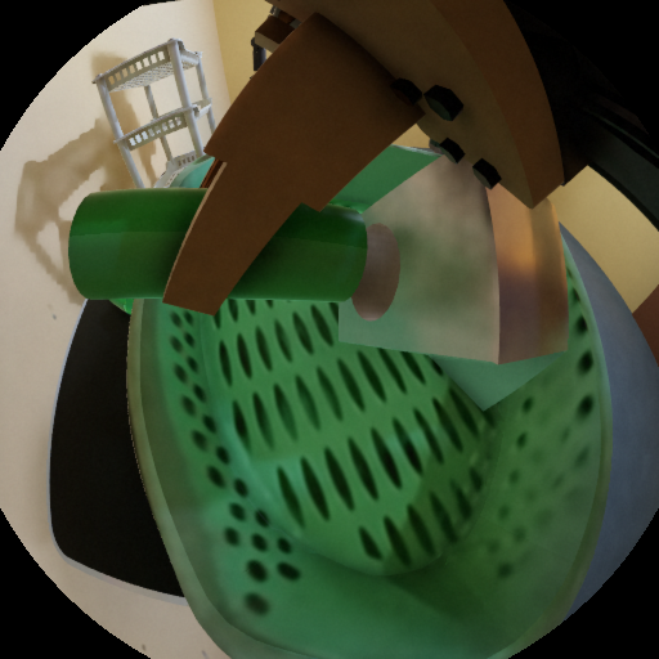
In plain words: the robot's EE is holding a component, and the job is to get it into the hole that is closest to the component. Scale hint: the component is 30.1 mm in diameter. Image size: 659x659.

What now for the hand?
Swing the component's tail end 3 degrees further from the camera, pivoting on its leading end. Move the component 4.3 mm toward the bottom of the picture. Then guide it straight in.
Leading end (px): (341, 254)
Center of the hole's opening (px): (370, 271)
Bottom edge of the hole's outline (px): (364, 319)
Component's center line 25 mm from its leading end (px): (262, 246)
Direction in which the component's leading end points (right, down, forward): [0.91, 0.00, 0.41]
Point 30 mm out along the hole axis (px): (280, 263)
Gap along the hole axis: 11.0 mm
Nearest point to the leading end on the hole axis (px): (340, 268)
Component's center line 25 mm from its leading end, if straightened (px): (261, 247)
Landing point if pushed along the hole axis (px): (371, 258)
